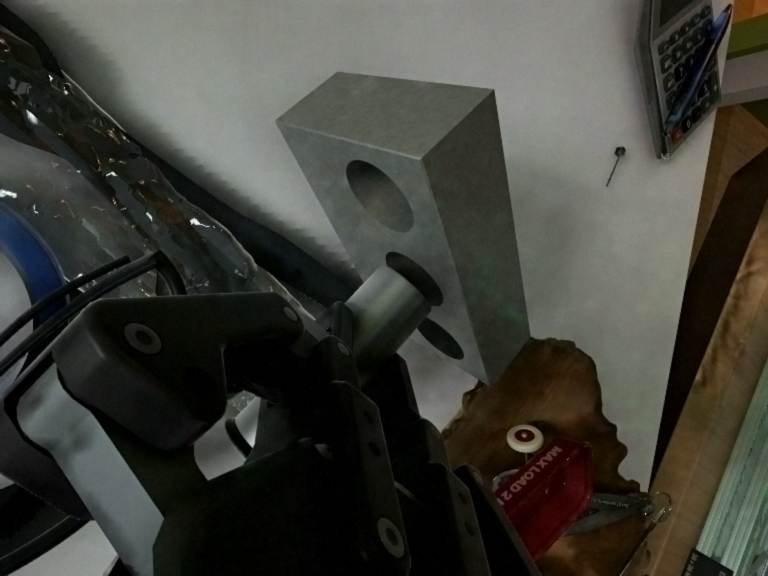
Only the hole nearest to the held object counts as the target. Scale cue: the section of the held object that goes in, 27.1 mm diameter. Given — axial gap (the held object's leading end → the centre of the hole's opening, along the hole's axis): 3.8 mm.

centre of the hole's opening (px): (413,279)
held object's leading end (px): (406,287)
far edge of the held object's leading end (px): (402,291)
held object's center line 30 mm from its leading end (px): (354,344)
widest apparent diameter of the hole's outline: 75 px
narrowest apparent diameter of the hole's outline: 27 px
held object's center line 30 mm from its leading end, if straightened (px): (355,342)
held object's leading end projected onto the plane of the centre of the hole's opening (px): (412,280)

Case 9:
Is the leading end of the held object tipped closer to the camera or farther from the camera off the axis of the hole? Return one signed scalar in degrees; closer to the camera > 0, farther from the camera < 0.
10.0

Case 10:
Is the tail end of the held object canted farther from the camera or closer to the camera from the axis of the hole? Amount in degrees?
farther, 10.0°

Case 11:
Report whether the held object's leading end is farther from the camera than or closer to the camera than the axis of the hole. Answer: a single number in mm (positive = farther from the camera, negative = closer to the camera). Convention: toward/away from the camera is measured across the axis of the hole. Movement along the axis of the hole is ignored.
1.5
